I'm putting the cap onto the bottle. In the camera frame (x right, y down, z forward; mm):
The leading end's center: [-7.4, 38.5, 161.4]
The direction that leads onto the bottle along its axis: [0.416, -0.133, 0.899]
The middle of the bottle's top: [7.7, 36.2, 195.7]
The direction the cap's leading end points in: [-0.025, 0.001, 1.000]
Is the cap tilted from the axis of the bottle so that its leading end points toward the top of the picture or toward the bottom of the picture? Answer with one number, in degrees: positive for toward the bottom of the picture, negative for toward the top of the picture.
8.5
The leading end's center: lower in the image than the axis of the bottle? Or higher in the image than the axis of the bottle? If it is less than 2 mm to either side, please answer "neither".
higher
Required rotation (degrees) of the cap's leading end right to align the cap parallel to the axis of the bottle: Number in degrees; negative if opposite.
25.8
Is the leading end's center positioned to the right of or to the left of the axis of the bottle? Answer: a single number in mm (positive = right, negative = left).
0.5
